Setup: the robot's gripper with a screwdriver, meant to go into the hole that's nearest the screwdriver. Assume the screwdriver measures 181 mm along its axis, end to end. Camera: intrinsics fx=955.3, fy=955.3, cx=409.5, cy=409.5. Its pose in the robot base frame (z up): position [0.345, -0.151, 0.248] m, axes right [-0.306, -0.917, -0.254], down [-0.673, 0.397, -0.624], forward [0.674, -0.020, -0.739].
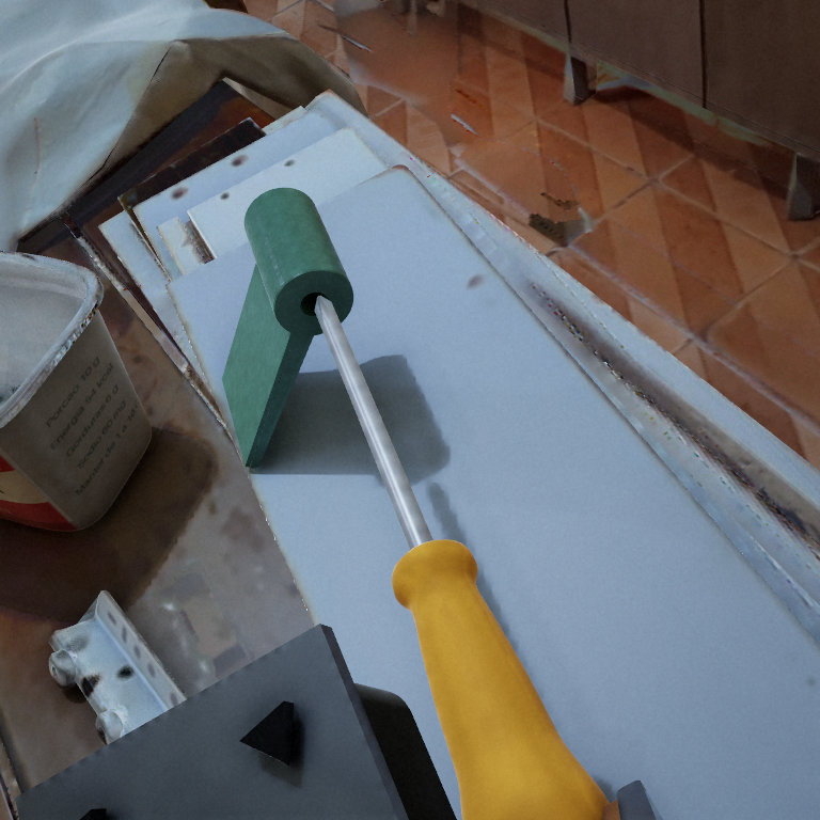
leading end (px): [318, 296]
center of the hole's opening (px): [314, 304]
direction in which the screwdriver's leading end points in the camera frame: [-0.31, -0.66, 0.68]
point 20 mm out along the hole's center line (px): [333, 352]
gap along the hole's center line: 3.5 mm
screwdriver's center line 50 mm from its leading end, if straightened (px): [373, 429]
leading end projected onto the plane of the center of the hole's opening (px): [315, 288]

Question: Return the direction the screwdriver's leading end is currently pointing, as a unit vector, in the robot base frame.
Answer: [1.00, 0.00, -0.02]

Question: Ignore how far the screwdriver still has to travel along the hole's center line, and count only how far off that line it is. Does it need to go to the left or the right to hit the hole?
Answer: left

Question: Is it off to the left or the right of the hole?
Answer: right

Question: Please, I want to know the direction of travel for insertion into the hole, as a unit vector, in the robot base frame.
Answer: [1.00, 0.00, 0.00]

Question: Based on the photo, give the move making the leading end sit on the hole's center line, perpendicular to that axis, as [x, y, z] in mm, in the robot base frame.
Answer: [0.0, 2.0, -4.8]

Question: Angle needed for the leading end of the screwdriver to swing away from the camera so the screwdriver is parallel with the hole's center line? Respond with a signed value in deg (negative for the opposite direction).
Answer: -0.9

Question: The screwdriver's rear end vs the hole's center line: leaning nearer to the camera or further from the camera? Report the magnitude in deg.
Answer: nearer, 0.9°

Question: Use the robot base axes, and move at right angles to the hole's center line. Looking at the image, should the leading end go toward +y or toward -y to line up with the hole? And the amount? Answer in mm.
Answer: +y, 2.0 mm

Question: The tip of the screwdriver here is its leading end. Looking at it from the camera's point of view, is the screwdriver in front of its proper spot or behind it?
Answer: front

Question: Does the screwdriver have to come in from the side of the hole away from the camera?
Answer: No
